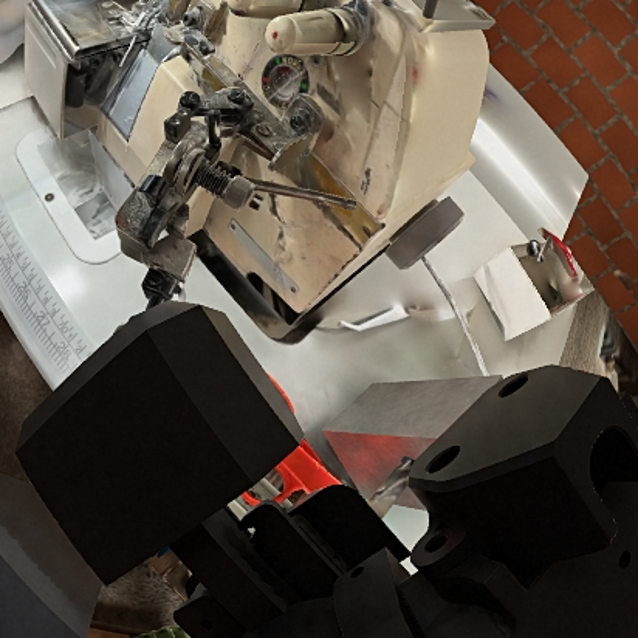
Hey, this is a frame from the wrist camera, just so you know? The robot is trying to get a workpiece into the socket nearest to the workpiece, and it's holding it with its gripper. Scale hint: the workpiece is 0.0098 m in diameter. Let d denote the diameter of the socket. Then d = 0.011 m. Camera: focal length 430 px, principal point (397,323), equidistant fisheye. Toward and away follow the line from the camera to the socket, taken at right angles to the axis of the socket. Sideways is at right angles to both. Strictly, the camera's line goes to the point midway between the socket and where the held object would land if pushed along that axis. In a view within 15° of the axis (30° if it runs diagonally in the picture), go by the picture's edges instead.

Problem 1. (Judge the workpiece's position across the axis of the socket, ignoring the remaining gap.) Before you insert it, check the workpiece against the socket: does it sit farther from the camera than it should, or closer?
Closer
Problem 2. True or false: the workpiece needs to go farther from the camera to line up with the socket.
True
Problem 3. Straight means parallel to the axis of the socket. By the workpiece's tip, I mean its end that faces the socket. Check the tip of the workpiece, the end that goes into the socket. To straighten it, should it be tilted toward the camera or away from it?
Toward the camera
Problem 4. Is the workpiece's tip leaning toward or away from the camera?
It's leaning away from the camera.
